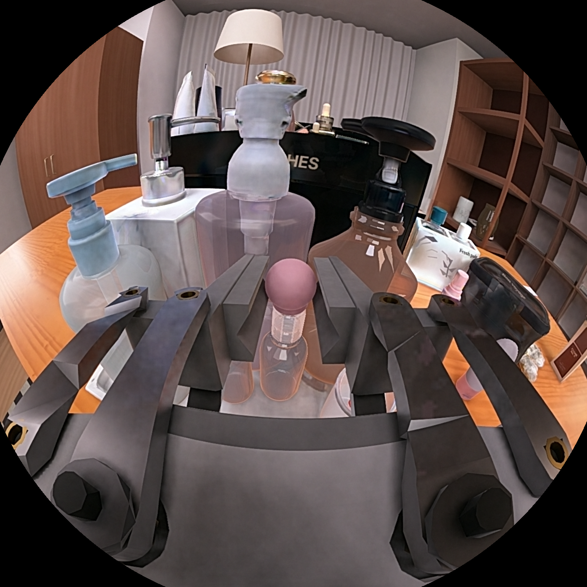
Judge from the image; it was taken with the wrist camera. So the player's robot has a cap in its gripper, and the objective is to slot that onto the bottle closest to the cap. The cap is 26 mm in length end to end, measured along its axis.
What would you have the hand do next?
Swing the cap's top 4 degrees to the right and 10 degrees away from the viewer, pivoting on its bottom. Shift the cap 2.3 mm toward the viewer. Then slide it straight on.
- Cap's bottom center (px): [290, 301]
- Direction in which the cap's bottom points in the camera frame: [-0.03, 0.66, 0.75]
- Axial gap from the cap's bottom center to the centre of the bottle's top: 2.0 mm
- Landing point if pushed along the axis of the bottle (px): [289, 303]
